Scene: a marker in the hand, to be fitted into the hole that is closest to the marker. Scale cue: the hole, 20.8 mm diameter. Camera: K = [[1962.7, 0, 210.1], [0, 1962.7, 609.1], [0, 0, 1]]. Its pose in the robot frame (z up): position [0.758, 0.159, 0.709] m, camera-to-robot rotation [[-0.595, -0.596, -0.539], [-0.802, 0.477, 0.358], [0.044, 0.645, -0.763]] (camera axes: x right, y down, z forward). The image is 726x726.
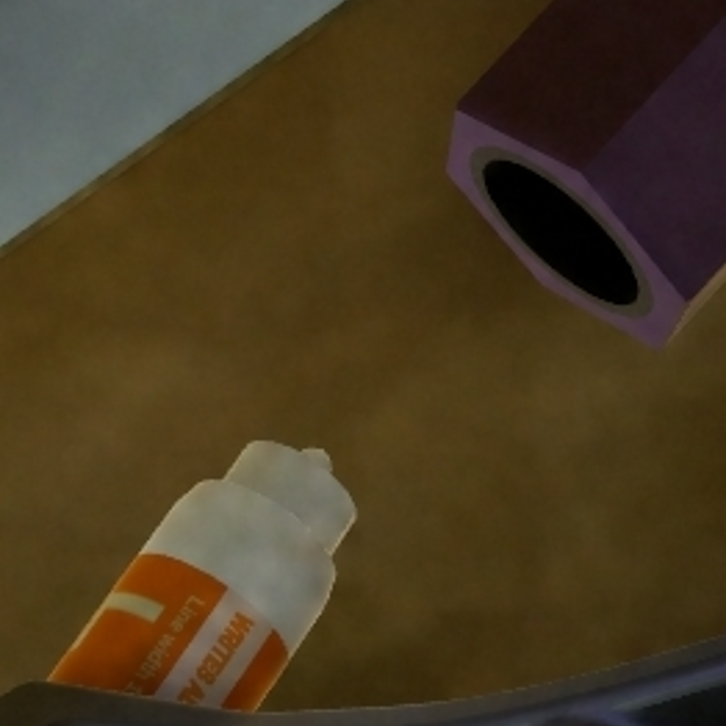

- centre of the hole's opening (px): (559,233)
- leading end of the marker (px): (322,452)
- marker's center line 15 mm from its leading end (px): (238,572)
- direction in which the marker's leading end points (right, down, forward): [0.54, -0.77, 0.33]

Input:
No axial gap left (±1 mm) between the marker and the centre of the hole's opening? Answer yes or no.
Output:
no
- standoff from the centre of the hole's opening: 35 mm
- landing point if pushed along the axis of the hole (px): (565,189)
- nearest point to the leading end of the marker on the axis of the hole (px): (329,482)
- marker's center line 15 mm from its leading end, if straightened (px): (216,566)

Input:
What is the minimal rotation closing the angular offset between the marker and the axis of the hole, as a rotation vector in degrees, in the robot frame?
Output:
[-17, -1, 2]

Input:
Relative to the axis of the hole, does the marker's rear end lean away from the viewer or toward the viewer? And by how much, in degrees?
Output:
toward, 16.1°

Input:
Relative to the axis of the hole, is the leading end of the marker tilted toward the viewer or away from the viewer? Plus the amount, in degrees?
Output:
away, 16.1°

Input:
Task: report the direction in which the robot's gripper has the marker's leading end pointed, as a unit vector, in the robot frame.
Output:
[-0.04, -0.68, -0.73]

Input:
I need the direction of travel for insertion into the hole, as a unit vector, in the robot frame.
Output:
[0.00, -0.87, -0.49]

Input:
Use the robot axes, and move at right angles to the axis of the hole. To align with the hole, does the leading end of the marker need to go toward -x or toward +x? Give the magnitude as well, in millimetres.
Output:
-x, 8 mm

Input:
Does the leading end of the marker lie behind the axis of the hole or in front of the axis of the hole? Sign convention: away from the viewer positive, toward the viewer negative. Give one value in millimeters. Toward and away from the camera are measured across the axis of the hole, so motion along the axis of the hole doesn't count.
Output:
-11
